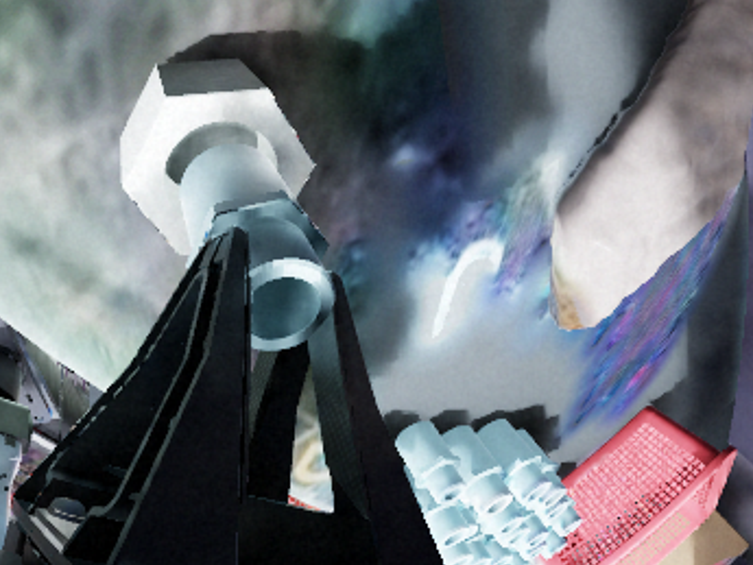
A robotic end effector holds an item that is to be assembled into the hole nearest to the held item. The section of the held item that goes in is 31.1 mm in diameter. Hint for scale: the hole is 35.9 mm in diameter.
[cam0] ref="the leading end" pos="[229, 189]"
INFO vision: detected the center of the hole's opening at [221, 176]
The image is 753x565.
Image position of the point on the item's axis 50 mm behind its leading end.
[269, 281]
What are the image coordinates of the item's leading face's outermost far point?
[247, 228]
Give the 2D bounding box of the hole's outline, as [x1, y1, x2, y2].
[163, 121, 277, 227]
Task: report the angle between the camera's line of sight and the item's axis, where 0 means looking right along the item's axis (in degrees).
28°
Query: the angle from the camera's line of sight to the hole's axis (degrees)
26°
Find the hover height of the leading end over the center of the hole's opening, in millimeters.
1.1 mm
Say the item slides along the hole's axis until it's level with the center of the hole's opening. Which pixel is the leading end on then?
[229, 188]
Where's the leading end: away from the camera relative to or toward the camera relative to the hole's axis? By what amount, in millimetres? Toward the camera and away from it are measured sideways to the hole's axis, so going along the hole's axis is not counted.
Away, 4.7 mm
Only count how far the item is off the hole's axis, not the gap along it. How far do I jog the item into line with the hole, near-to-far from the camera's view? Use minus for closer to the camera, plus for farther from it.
-4.7 mm
